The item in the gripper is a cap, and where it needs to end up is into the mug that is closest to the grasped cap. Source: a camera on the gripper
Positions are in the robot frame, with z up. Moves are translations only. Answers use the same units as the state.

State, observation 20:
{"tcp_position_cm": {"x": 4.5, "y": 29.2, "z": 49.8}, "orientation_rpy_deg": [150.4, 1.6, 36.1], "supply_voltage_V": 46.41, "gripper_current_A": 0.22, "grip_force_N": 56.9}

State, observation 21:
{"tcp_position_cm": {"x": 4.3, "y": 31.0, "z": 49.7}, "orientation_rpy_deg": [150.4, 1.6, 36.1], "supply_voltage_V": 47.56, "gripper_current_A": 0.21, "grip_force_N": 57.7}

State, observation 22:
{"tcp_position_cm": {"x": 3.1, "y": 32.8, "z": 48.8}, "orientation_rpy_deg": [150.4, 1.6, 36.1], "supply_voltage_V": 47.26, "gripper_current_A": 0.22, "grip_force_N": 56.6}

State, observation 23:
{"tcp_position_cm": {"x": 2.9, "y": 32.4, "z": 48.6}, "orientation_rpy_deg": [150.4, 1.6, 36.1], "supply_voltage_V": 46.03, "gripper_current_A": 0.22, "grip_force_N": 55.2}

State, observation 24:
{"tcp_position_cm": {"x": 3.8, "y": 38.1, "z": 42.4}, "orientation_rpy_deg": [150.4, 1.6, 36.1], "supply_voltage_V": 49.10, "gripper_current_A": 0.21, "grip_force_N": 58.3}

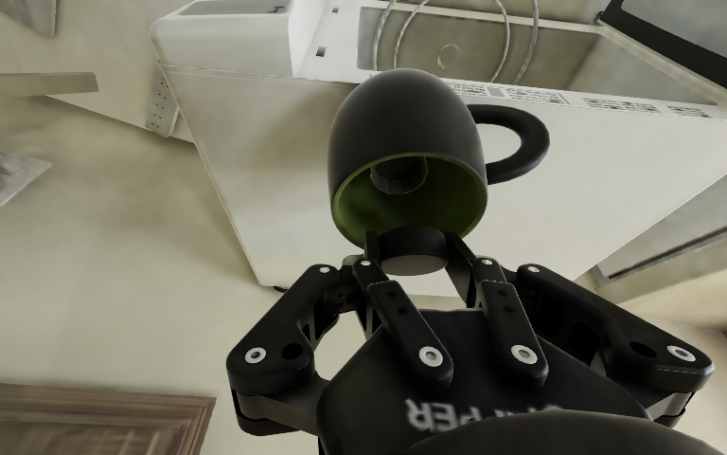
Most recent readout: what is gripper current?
0.21 A
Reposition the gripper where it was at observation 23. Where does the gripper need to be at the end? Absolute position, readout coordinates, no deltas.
{"x": 2.9, "y": 32.4, "z": 48.6}
